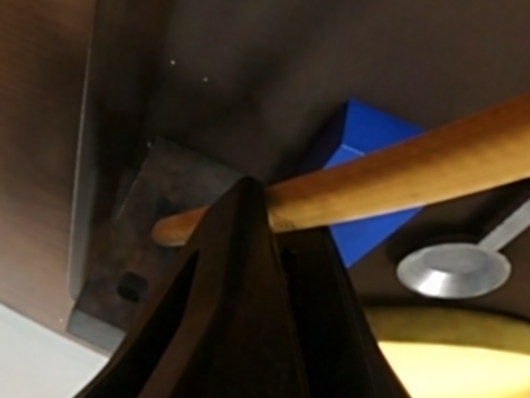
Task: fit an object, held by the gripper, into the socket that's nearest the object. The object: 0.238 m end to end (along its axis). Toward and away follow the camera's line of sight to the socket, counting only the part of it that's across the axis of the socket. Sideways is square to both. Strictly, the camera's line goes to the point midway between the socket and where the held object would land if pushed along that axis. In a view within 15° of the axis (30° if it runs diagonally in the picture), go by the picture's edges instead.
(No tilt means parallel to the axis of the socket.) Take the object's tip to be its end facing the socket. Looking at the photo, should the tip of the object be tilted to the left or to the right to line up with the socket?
To the right.
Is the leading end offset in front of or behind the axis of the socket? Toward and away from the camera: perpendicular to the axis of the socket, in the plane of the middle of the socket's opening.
in front
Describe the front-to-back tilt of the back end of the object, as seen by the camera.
Leaning toward the camera
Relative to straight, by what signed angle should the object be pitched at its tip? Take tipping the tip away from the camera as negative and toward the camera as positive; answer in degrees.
+13°
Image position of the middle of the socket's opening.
[166, 211]
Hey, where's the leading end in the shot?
[163, 233]
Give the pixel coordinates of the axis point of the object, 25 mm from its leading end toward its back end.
[193, 227]
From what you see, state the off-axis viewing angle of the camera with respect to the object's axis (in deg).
17
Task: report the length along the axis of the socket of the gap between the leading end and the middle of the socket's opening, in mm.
2.2
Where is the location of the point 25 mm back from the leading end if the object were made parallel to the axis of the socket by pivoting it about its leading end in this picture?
[186, 196]
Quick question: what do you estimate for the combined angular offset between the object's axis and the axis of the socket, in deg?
18
